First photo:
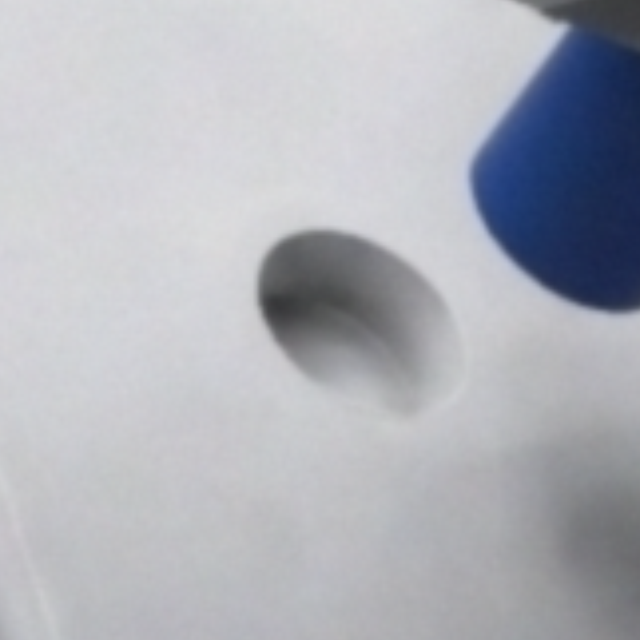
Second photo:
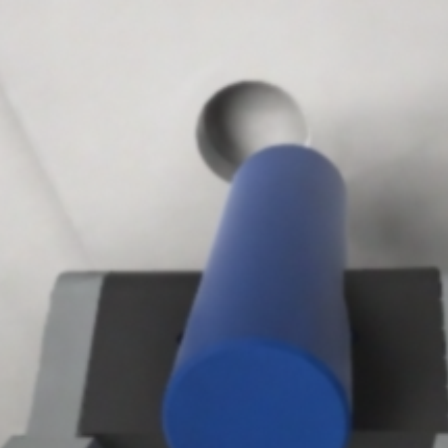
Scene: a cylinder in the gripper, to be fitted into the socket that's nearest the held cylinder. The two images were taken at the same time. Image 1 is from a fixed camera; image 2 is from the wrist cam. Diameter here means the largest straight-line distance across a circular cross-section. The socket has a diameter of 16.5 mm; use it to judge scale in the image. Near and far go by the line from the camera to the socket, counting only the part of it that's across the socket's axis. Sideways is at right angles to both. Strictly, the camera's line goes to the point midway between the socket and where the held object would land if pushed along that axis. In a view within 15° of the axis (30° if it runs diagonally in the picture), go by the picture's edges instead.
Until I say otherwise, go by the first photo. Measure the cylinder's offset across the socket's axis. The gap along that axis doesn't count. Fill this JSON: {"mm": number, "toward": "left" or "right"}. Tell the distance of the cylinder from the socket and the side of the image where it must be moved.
{"mm": 6.9, "toward": "left"}
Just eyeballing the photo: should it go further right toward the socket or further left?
It should go further left.
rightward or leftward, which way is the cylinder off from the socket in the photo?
rightward
